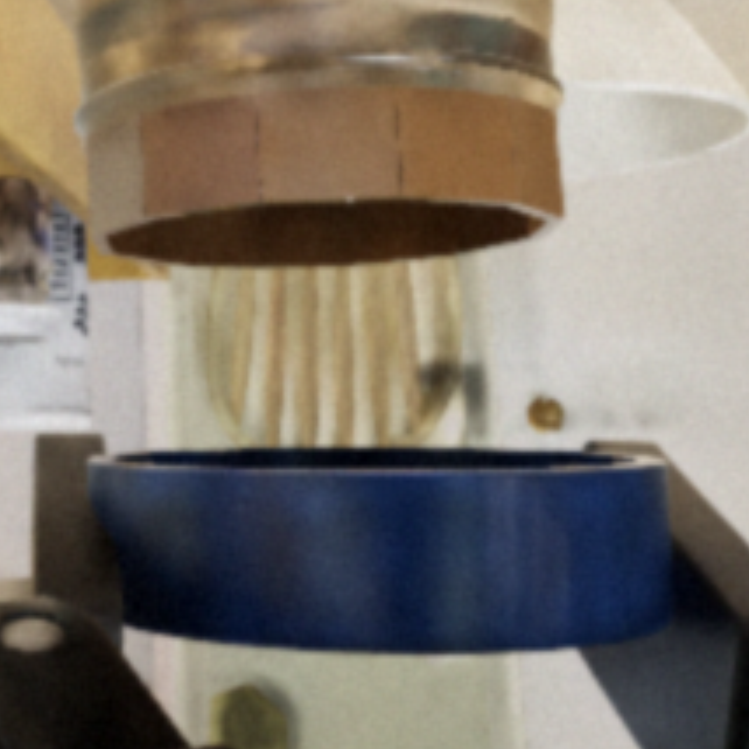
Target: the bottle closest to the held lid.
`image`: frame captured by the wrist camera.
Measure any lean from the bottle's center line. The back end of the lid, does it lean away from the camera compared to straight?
Yes
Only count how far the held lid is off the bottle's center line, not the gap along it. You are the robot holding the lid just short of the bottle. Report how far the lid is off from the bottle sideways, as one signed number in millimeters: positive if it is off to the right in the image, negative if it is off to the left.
+3.1 mm
